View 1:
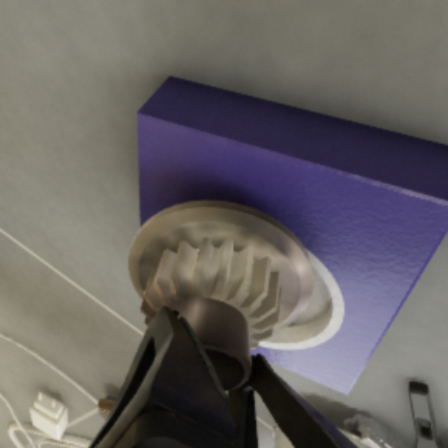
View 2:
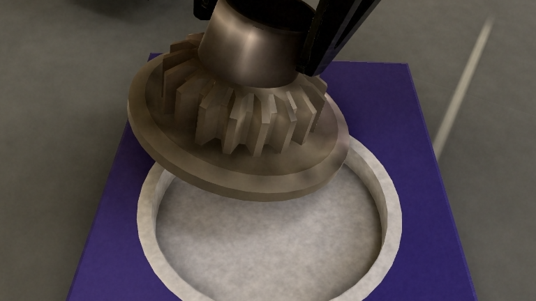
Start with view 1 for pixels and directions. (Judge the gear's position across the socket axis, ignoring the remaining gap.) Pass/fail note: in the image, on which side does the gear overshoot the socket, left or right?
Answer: Left
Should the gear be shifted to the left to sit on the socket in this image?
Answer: No
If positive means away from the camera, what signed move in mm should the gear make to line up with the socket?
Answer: +23.3 mm
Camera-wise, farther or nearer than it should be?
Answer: Nearer
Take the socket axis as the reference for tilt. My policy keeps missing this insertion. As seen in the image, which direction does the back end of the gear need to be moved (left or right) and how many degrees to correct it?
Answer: Left, 12.5 degrees
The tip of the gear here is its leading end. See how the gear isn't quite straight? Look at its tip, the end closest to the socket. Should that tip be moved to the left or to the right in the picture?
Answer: Right
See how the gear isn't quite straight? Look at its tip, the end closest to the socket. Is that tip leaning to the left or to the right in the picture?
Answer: Left
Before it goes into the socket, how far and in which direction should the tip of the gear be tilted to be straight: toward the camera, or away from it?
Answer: 6.4° toward the camera
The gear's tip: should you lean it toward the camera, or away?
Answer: toward
